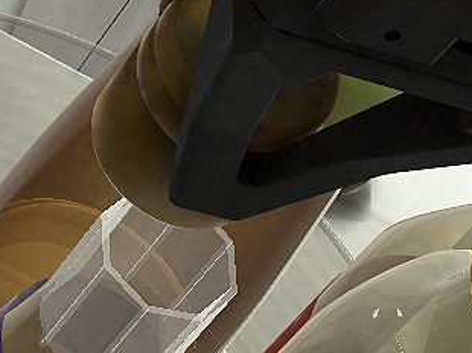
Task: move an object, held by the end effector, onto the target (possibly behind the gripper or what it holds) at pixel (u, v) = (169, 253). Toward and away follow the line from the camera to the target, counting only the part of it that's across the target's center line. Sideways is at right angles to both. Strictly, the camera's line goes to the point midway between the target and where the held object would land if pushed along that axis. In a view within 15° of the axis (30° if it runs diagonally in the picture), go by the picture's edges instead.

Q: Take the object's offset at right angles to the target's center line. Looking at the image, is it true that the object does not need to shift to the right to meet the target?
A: No
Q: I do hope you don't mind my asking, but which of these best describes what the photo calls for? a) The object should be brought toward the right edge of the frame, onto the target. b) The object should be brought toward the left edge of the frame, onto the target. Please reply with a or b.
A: a
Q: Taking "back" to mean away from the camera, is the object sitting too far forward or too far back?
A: too far back
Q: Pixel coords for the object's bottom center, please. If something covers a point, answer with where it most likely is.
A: [174, 150]
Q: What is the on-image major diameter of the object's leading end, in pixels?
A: 187 px
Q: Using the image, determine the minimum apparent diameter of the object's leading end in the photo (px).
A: 139 px
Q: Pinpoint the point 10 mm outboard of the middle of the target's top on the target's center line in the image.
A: [193, 225]
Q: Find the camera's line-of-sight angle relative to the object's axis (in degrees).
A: 42°
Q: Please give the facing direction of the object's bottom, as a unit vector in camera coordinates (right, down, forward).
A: [-0.41, 0.46, 0.79]
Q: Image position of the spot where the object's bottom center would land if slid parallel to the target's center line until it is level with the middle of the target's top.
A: [156, 173]
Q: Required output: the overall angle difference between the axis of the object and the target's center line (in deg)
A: 1°
